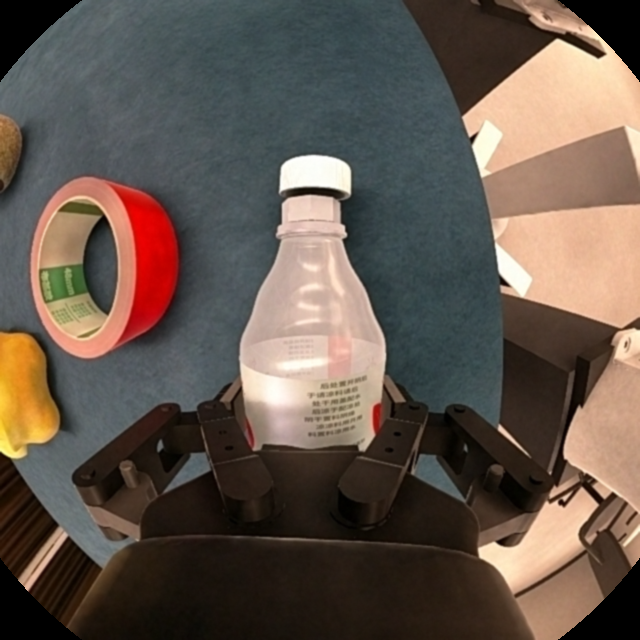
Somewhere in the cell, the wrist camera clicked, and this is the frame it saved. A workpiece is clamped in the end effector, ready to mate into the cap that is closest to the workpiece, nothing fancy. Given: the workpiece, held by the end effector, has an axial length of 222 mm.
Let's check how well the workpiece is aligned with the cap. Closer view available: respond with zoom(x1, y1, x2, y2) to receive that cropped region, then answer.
zoom(210, 170, 430, 390)
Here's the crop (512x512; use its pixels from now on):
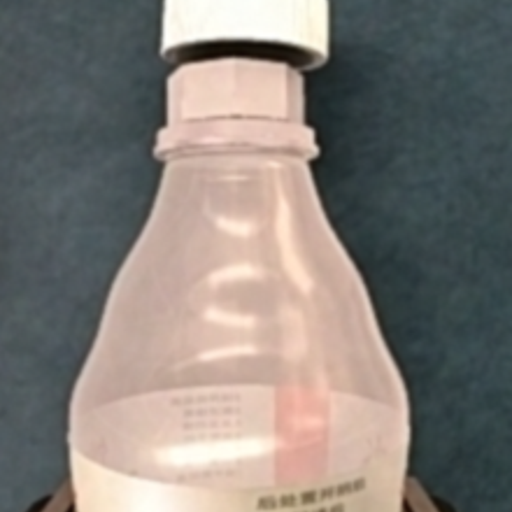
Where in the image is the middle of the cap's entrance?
(244,57)
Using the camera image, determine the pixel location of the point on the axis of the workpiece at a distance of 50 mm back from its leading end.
(236,327)
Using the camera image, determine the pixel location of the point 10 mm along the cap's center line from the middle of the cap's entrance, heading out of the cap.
(242,107)
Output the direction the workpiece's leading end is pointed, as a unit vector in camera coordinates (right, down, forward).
[-0.01, -0.99, -0.17]
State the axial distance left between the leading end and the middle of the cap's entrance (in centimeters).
0.33 cm
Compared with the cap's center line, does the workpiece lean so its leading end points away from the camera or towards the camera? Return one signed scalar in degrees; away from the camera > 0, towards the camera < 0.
4
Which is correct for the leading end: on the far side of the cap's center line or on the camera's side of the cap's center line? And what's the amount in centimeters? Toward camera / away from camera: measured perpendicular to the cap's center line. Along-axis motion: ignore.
Far side, 0.27 cm
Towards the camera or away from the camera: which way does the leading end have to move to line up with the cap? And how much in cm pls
Towards, 0.27 cm
